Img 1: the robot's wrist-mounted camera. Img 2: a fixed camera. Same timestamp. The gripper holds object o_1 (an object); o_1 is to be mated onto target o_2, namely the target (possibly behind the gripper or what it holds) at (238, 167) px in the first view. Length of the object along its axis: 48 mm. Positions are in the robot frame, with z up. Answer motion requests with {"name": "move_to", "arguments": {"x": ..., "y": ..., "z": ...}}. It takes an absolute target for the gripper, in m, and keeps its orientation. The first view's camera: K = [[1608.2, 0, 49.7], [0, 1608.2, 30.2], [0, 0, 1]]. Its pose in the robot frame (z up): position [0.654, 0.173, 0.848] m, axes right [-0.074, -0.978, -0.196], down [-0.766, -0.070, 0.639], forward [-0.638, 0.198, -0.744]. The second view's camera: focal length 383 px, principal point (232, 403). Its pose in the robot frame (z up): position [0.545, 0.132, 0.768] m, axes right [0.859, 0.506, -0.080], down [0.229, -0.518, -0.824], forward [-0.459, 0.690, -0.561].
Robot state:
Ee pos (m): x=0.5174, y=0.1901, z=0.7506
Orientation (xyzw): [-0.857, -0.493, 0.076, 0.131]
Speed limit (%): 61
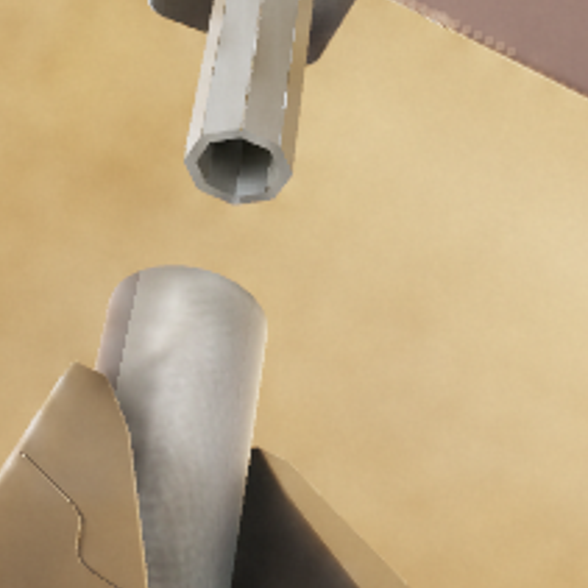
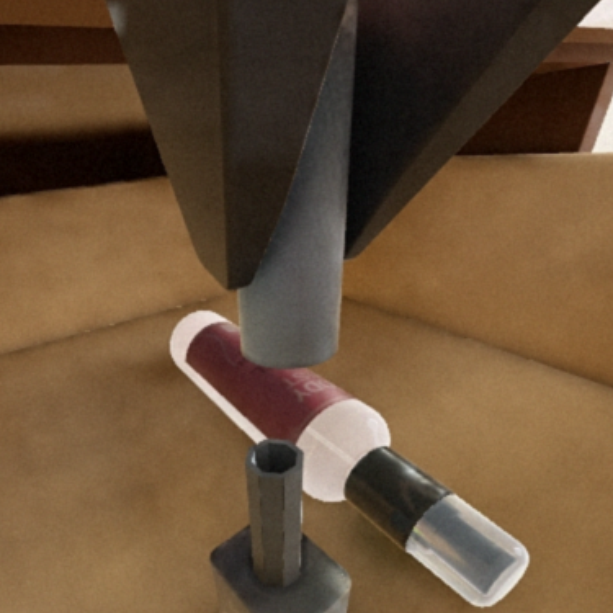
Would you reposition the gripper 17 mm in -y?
{"name": "move_to", "arguments": {"x": 0.5174, "y": 0.1731, "z": 0.7506}}

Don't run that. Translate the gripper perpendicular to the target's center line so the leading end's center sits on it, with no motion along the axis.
{"name": "move_to", "arguments": {"x": 0.5154, "y": 0.1875, "z": 0.7506}}
